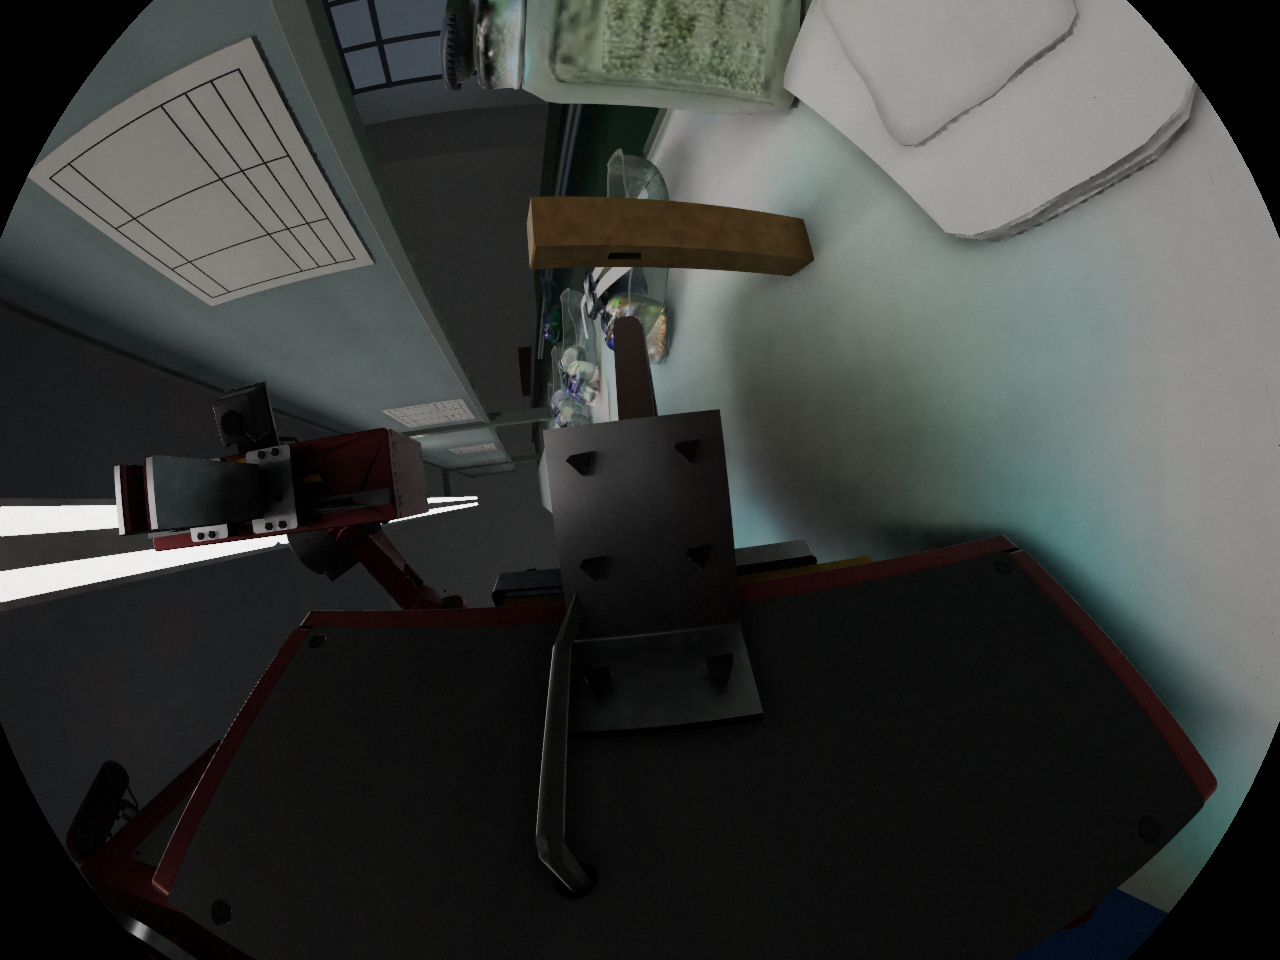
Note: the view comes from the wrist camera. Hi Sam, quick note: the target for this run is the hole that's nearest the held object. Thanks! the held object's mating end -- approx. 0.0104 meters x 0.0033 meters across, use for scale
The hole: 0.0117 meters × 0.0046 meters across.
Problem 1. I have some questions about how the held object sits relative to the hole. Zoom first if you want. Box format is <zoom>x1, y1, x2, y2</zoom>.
<zoom>530, 190, 760, 420</zoom>
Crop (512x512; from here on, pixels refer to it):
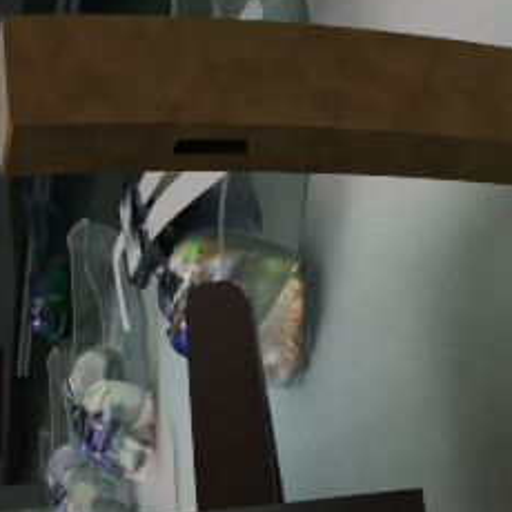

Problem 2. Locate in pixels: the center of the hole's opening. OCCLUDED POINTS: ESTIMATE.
x=214, y=147

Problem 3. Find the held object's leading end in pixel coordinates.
x=217, y=281

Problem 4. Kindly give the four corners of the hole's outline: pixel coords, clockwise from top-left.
x=178, y=139, x=258, y=140, x=249, y=155, x=170, y=154

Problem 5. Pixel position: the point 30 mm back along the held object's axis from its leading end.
x=240, y=485

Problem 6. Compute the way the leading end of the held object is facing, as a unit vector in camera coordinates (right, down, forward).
[-0.11, -0.95, -0.29]

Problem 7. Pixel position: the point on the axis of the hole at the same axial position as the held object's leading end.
x=230, y=259

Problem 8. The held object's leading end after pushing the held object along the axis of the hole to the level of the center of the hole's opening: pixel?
x=202, y=173

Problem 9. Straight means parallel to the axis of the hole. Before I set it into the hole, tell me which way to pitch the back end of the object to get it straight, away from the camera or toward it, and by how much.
Toward the camera by 17°

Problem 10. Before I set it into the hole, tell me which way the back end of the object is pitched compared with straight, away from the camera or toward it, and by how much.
Away from the camera by 17°

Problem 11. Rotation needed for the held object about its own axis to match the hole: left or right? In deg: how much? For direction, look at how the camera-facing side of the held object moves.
Right, 31°

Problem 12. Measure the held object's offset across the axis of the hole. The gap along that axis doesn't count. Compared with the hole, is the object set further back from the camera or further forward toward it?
Further back

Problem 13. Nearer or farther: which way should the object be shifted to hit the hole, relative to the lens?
Nearer

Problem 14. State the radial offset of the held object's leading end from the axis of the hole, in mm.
8.6 mm

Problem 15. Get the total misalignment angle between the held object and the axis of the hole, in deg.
17°
